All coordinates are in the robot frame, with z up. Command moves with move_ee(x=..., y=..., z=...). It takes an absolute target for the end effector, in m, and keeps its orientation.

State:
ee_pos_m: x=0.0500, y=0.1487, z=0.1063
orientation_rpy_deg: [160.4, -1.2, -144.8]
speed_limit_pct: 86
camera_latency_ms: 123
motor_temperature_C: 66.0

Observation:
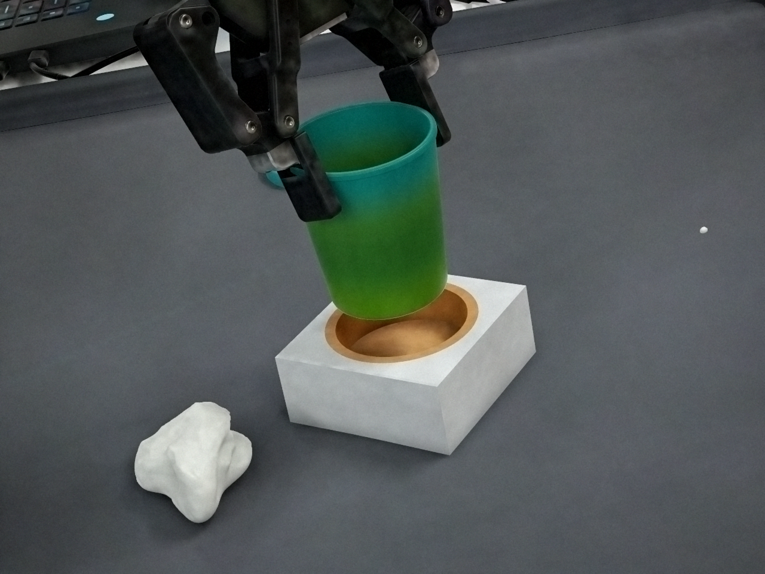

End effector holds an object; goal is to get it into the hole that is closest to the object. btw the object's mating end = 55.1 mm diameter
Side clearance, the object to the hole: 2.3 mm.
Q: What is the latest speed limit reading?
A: 86%
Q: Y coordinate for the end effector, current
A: 0.1487
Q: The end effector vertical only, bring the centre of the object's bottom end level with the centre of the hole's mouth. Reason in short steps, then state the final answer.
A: Now at x=0.0500, y=0.1487, z=0.1063
Move by x=0.0000, y=0.0000, z=-0.0159
x: 0.0500 + 0.0000 = 0.0500
y: 0.1487 + 0.0000 = 0.1487
z: 0.1063 - 0.0159 = 0.0904
Answer: move_ee(x=0.0500, y=0.1487, z=0.0904)
